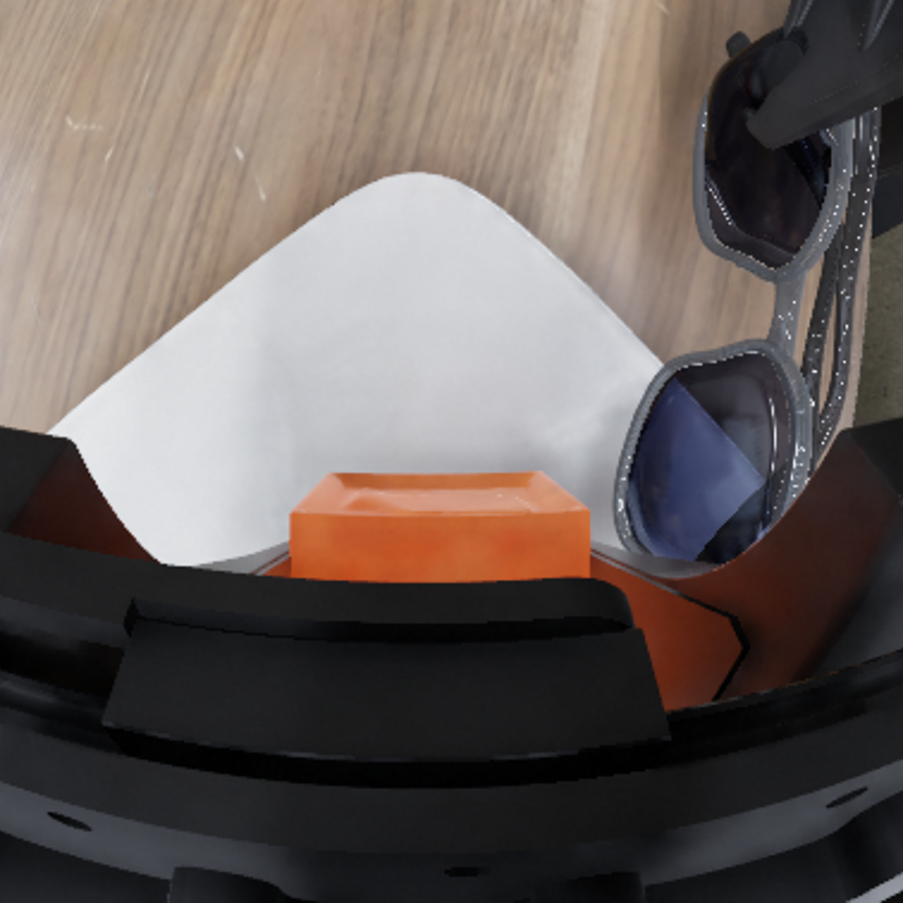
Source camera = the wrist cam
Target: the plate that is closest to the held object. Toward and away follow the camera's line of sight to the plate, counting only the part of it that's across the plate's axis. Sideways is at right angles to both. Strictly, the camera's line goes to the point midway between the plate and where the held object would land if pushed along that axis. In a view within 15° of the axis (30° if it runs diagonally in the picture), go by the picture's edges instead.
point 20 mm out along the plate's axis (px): (375,627)
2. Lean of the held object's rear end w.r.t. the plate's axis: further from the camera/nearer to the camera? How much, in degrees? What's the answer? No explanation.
further, 1.3 deg
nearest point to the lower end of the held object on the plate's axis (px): (374,628)
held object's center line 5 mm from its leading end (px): (435,578)
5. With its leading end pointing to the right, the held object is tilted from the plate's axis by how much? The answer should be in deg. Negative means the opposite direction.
-5.8
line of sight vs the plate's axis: 17.8 deg
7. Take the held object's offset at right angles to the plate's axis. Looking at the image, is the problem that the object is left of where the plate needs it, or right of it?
It's right of it.
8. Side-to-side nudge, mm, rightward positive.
-8.5 mm
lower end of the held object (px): (435,573)
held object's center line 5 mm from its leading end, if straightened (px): (433,577)
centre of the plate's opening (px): (385,607)
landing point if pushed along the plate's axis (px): (440,557)
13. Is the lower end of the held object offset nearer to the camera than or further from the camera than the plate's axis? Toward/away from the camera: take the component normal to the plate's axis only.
nearer
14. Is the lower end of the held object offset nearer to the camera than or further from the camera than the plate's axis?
nearer
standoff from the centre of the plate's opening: 20.9 mm
